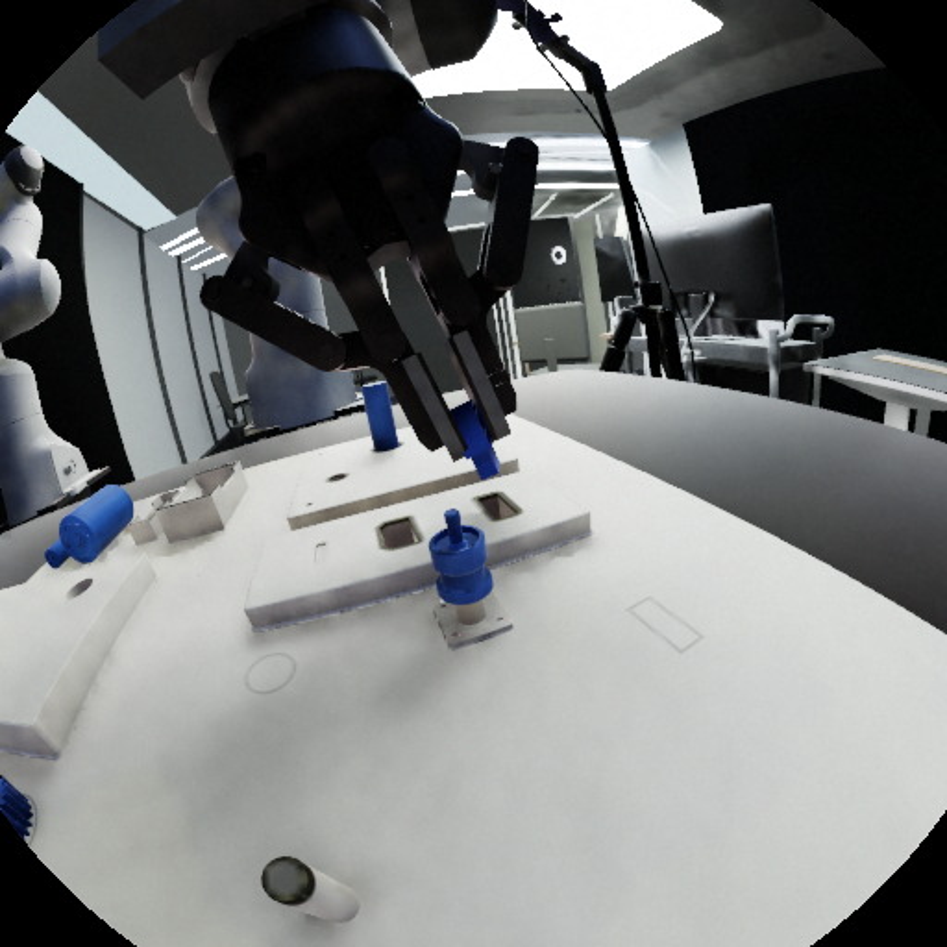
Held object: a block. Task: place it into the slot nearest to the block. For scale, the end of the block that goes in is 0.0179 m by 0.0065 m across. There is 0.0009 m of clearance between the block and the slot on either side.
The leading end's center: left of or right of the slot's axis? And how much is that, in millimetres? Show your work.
Leading end at [491, 471], slot at [496, 505]
Gap along the axis ≈ 13.3 mm
Pushed straight in, it lands at [496, 504]
Its miss has a component of 0.1 px left
Scale that way ≈ 2.74 px/mm
Offset = 0.1 / 2.74 = 0.0 mm
=> 0.0 mm
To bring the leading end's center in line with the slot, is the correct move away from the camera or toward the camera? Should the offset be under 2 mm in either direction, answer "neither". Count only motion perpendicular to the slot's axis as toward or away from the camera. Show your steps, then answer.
Leading end at [491, 471], slot at [496, 505]
Gap along the axis ≈ 13.3 mm
Pushed straight in, it lands at [496, 504]
Its miss has a component of 0.4 px away from the camera
Scale that way ≈ 1.18 px/mm
Offset = 0.4 / 1.18 = 0.3 mm
=> neither
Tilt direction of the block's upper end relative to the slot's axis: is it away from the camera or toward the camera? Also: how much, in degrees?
Away, 9°
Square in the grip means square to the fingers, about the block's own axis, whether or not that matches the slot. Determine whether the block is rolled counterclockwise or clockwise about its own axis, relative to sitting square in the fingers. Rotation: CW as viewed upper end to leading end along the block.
Clockwise
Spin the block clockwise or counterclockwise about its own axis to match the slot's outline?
Counterclockwise
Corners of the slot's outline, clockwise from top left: [477, 498], [497, 493], [517, 512], [494, 519]
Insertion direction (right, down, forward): [0.15, 0.92, 0.35]
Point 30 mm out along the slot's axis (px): [485, 425]
